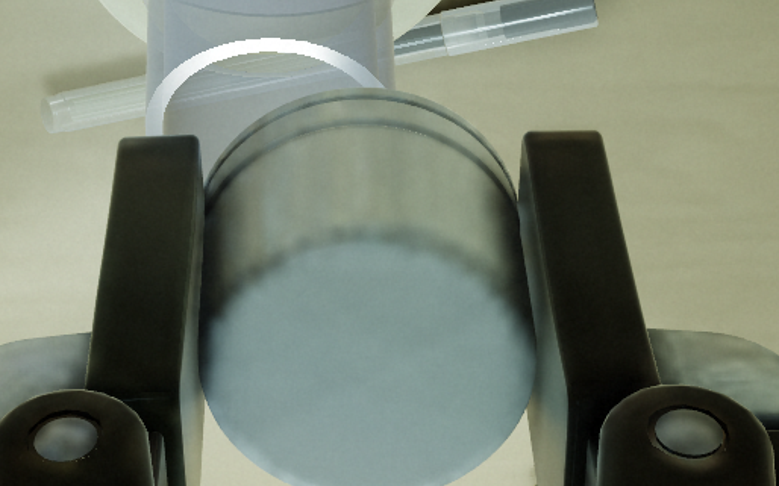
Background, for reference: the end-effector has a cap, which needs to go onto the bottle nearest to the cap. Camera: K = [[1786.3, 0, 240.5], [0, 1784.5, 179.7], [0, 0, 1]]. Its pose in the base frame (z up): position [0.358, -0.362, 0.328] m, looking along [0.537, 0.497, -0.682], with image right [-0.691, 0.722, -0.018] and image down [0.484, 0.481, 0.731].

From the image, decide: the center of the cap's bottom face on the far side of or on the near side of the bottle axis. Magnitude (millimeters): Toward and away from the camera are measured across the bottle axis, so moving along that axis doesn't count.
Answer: 6 mm to the far side
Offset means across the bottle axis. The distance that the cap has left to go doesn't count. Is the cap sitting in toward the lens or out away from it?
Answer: out
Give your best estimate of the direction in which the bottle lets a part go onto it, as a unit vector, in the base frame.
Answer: [0.00, 0.00, -1.00]
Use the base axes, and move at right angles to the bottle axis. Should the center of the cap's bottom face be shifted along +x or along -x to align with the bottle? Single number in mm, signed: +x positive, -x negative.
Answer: 1
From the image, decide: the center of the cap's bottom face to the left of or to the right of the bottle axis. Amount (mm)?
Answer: 8 mm right
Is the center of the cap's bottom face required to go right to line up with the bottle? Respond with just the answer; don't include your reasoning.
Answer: No
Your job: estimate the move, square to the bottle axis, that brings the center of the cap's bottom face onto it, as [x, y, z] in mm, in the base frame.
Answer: [1.3, -10.0, 0.0]
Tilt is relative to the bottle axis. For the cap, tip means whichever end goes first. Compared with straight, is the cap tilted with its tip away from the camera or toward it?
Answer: It's tilted with its tip away from the camera.
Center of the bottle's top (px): [272, 132]
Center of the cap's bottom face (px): [355, 227]
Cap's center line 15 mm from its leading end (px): [358, 313]
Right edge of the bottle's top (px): [402, 131]
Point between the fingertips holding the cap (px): [358, 215]
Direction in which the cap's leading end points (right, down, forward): [0.04, -0.49, 0.87]
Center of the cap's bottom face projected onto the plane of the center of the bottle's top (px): [353, 175]
